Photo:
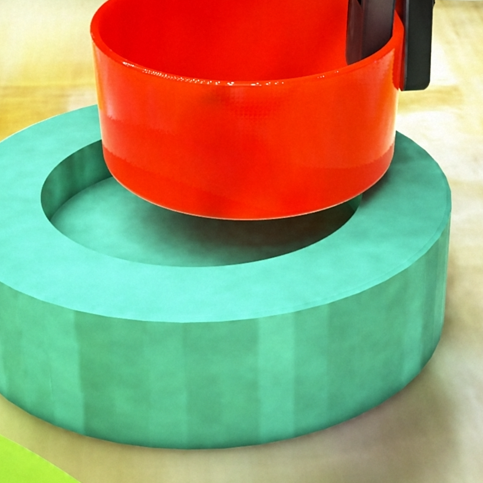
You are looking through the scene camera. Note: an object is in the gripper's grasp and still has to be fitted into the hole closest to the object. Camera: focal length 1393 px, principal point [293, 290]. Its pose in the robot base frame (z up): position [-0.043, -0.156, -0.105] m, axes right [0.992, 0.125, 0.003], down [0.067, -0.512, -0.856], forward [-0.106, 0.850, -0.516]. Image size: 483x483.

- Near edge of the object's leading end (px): [253, 223]

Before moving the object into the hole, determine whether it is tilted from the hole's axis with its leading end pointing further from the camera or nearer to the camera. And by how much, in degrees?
Further, 1°
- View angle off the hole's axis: 63°

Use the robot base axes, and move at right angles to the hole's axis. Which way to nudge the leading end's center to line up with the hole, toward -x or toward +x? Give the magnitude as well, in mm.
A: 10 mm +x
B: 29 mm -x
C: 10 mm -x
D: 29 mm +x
C

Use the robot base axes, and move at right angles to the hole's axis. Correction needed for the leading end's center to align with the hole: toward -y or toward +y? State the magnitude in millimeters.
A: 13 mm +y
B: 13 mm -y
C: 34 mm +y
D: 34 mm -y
B

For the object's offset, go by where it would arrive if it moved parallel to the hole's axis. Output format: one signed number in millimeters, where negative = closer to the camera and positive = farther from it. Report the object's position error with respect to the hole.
11
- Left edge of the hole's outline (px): [41, 190]
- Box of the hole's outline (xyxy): [40, 121, 362, 267]
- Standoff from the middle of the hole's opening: 4 mm
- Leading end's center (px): [249, 152]

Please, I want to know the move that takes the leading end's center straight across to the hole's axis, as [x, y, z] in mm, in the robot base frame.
[-9.5, -12.6, 0.0]

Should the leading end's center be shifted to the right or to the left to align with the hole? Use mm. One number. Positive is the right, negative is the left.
-12

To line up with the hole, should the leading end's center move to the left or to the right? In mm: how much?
Left, 12 mm
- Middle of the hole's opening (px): [202, 187]
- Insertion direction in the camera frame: [0.00, 0.86, 0.52]
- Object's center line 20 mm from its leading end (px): [247, 77]
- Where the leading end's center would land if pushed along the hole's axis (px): [249, 166]
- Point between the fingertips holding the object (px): [386, 73]

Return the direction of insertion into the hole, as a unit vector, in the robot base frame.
[0.00, 0.00, -1.00]
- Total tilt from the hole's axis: 2°
